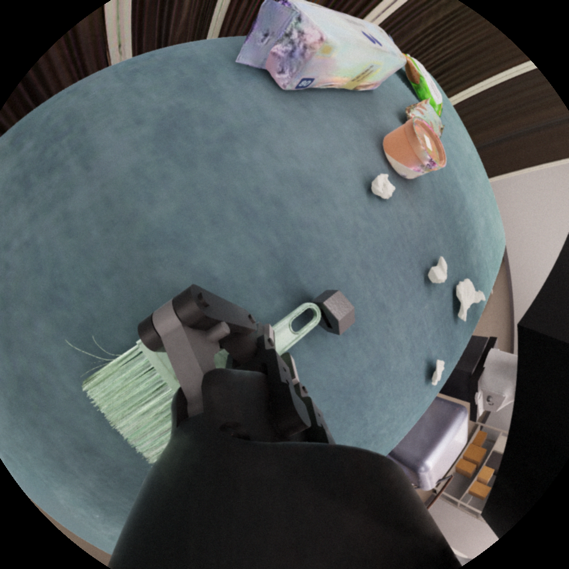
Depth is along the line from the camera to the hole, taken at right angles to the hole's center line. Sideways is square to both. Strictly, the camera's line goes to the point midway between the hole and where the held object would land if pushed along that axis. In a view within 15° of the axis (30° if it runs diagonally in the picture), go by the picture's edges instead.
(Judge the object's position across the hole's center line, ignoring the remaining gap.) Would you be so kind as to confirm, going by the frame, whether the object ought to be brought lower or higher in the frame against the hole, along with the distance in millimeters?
Lower, 11.0 mm

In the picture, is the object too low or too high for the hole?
It's too high in the picture.

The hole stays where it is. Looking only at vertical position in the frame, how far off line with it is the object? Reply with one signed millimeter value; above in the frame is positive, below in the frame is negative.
+11.0 mm
